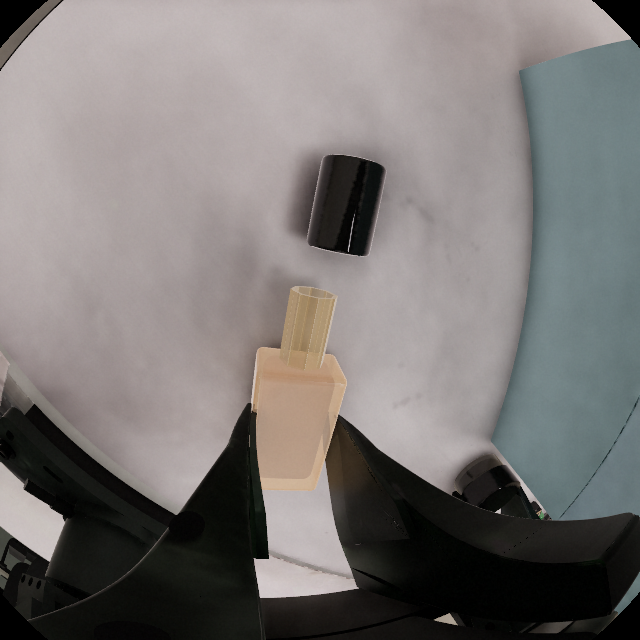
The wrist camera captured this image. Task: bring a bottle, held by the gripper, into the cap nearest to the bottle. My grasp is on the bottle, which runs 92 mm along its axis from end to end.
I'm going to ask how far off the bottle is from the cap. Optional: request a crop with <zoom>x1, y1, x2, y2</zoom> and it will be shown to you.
<zoom>180, 220, 410, 450</zoom>
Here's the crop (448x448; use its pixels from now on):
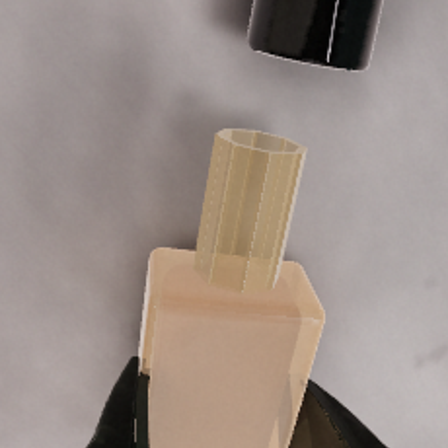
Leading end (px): [262, 140]
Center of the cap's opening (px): [307, 58]
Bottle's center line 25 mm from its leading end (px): [237, 267]
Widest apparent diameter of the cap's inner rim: 106 px
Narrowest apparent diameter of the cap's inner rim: 11 px
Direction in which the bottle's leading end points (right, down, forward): [0.19, -0.93, -0.30]
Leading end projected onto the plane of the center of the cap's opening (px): [278, 52]
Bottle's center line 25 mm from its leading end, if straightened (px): [239, 264]
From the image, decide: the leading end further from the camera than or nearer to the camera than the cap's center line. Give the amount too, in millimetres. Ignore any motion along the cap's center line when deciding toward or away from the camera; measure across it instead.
Unclear from this view: somewhere between 8.0 mm nearer and 6.0 mm further. A closer look or another angle would help.
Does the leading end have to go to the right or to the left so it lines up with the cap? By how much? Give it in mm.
Right, 4.9 mm
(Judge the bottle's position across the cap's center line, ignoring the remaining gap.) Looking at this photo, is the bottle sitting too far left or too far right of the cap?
It's sitting too far left.
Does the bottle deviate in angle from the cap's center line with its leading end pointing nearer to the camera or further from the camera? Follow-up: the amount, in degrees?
Further, 3°
